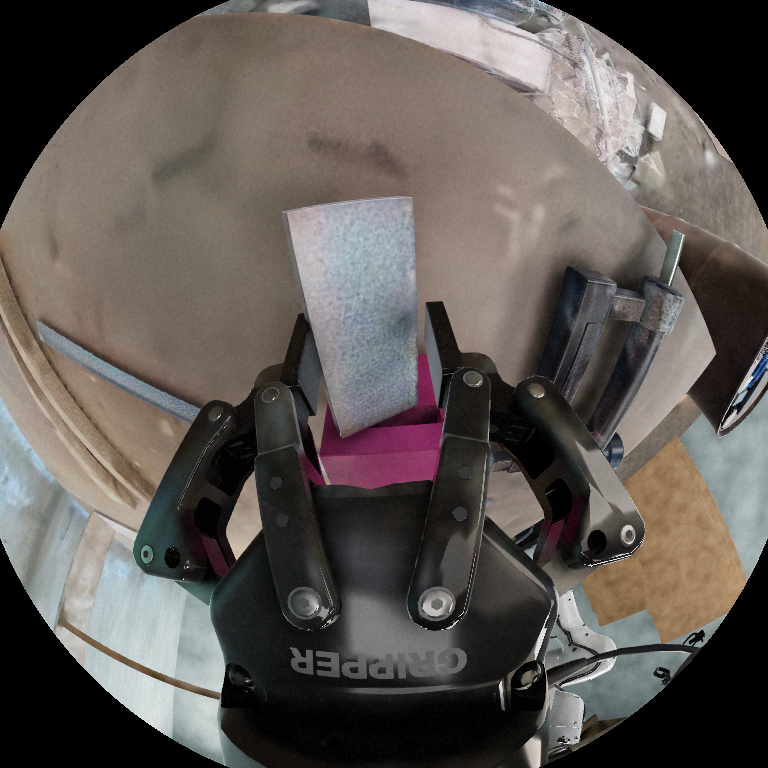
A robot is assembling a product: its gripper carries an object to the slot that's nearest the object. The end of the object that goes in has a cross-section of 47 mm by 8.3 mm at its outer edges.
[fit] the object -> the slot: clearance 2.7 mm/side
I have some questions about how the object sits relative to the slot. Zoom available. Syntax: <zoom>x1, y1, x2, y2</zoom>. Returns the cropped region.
<zoom>200, 140, 550, 490</zoom>
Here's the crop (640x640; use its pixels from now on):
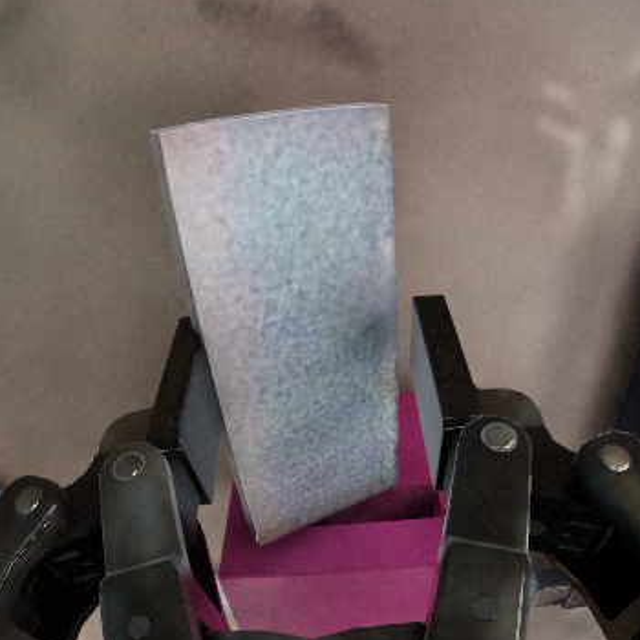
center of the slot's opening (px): (353, 506)
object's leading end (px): (326, 506)
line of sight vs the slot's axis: 43 deg
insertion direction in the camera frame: [0.07, 0.76, 0.64]
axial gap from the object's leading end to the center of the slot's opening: 1.0 mm
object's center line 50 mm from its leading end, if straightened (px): (308, 361)
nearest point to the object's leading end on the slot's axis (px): (352, 504)
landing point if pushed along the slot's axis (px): (326, 509)
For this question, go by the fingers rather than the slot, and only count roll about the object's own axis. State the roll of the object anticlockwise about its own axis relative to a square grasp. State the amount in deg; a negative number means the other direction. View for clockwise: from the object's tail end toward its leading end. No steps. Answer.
27
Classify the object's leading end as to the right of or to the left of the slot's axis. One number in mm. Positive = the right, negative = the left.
-8.0
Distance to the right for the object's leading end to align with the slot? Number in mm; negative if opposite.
8.0
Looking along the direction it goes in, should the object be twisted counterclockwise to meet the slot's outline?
No.
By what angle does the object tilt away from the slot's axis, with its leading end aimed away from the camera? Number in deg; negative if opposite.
0
